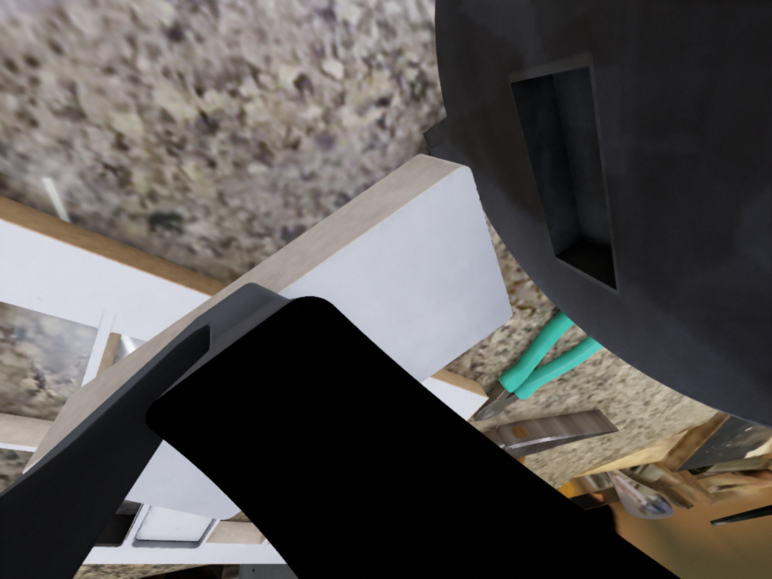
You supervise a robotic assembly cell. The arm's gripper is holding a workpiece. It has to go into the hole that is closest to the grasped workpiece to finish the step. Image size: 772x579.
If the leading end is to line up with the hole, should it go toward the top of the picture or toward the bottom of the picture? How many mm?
down, 1.6 mm

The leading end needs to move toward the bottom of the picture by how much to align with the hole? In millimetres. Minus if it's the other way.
1.6

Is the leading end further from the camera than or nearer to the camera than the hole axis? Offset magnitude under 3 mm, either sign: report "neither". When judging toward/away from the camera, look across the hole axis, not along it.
neither

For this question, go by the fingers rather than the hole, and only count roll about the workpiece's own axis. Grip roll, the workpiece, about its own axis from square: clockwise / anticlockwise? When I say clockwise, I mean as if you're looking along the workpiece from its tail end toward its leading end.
clockwise

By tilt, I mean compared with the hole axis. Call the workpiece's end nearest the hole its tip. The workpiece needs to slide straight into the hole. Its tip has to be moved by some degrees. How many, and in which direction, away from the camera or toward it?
7 degrees, toward the camera.

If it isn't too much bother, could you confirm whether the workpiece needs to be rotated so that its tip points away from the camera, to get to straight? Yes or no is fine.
No

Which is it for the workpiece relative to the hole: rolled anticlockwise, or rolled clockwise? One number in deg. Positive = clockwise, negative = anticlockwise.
7

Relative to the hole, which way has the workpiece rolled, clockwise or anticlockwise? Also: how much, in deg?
clockwise, 7°

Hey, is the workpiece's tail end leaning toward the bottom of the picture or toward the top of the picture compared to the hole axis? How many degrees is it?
down, 3°

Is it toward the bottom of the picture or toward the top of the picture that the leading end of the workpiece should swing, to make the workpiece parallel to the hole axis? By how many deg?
down, 3°

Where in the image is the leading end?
(474, 242)

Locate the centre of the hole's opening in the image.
(566, 192)

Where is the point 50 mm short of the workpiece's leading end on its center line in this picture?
(318, 351)

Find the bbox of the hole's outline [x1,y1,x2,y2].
[510, 65, 616, 290]

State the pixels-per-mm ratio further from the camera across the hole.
2.4

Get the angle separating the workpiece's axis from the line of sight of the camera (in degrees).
70°

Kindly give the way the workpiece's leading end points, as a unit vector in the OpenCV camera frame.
[0.82, -0.57, 0.02]

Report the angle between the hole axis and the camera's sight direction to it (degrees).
60°

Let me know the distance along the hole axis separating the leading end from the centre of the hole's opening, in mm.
26.1 mm

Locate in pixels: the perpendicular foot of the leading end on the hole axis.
(477, 247)

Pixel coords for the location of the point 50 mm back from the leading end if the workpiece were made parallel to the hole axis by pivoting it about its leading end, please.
(319, 338)

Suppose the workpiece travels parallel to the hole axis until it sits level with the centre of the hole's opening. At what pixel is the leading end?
(563, 186)

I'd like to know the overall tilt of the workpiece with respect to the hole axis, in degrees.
7°
